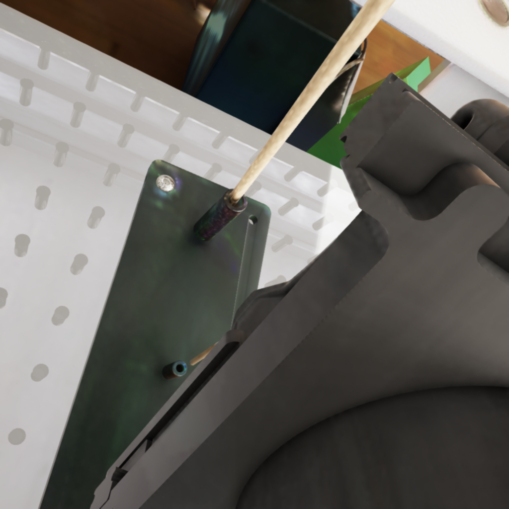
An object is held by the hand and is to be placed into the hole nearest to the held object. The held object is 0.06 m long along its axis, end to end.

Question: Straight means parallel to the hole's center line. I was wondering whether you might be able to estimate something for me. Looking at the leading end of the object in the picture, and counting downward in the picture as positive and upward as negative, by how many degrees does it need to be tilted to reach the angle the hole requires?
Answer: -7°

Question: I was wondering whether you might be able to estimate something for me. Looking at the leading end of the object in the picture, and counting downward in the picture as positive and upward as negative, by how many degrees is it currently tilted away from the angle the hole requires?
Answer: +7°

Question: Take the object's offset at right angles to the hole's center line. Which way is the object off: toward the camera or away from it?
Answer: Away from the camera, 4.6 mm.

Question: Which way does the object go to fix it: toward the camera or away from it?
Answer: Toward the camera, 4.6 mm.

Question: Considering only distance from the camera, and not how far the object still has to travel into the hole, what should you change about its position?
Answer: Move it closer to the camera

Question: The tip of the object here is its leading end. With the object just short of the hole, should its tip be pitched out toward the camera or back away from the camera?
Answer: Back away from the camera

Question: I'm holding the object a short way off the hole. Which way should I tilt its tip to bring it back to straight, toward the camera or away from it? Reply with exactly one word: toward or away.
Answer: away
